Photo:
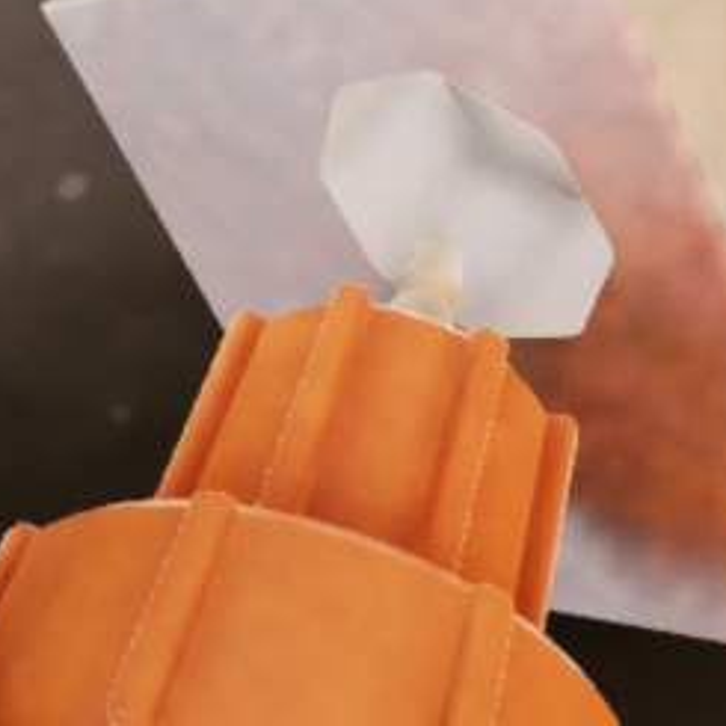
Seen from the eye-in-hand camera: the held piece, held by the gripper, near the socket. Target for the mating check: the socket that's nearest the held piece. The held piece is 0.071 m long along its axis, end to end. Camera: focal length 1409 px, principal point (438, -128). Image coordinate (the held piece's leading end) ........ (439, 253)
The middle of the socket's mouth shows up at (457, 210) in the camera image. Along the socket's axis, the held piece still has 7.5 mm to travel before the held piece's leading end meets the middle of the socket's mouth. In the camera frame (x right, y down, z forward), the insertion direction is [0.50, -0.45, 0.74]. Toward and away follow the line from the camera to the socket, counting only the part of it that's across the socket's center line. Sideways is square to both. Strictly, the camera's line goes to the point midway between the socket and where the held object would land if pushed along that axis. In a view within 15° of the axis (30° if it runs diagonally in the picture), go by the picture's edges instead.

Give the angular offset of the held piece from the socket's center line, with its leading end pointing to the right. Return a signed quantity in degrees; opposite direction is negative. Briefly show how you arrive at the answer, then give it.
Leading end at (439, 253)
50 mm back along its center line: (315, 666)
If it were straight, that would be at (178, 590)
The difference has a component of 154.6 px to the right
At about 10.77 px/mm, that's 154.6 / 10.77 = 14.4 mm
Its tail end leans asin(14.4 / 50) = 17° that way, so its leading end points to the left
So: -17
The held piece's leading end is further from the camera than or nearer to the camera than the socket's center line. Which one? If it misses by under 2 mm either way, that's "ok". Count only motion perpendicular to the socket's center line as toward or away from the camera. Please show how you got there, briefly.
Leading end at (439, 253), socket at (457, 210)
Gap along the axis ≈ 7.5 mm
Pushed straight in, it lands at (469, 215)
Its miss has a component of 4.0 px nearer to the camera
Scale that way ≈ 4.99 px/mm
Offset = 4.0 / 4.99 = 0.8 mm
So: ok
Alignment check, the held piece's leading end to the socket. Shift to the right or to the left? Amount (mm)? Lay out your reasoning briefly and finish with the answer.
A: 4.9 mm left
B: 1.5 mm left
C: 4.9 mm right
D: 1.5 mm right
Leading end at (439, 253), socket at (457, 210)
Gap along the axis ≈ 7.5 mm
Pushed straight in, it lands at (469, 215)
Its miss has a component of 12.4 px to the right
Scale that way ≈ 8.01 px/mm
Offset = 12.4 / 8.01 = 1.5 mm
So: B
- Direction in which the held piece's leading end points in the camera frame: [0.23, -0.56, 0.79]
